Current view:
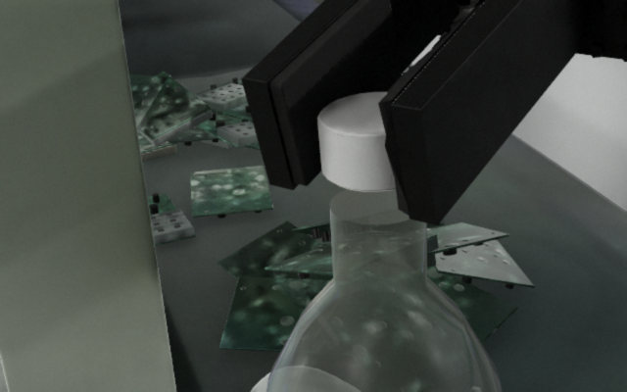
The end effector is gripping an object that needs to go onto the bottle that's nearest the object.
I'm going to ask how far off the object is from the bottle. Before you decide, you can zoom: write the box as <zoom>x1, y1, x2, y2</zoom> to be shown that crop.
<zoom>310, 60, 510, 260</zoom>
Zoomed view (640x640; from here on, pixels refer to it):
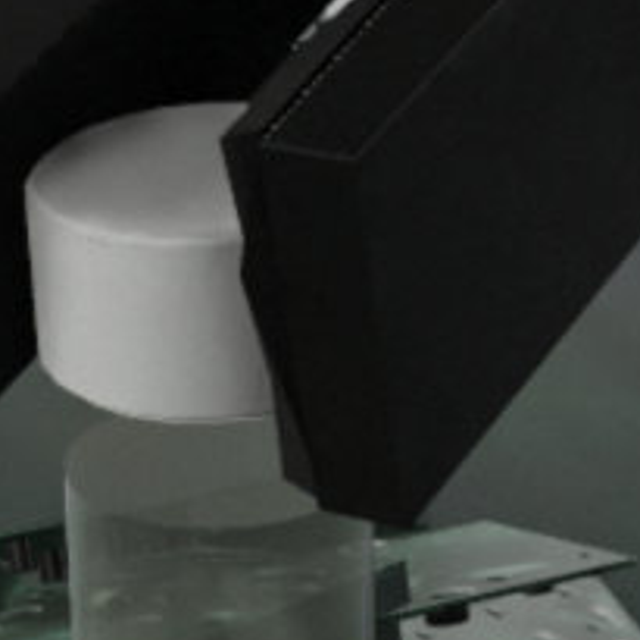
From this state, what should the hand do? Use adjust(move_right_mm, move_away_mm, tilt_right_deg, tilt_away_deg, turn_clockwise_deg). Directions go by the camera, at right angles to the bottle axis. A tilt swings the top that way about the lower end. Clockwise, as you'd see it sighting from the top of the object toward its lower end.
adjust(-0.1, -0.1, 2, 2, 0)
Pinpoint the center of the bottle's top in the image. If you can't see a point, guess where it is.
x=217, y=459
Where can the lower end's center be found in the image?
x=216, y=349
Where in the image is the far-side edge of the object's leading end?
x=214, y=277
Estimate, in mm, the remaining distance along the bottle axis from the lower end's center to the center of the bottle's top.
8.4 mm
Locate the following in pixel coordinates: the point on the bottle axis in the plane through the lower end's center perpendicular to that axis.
x=214, y=350
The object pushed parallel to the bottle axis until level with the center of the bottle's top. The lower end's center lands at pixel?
x=219, y=458
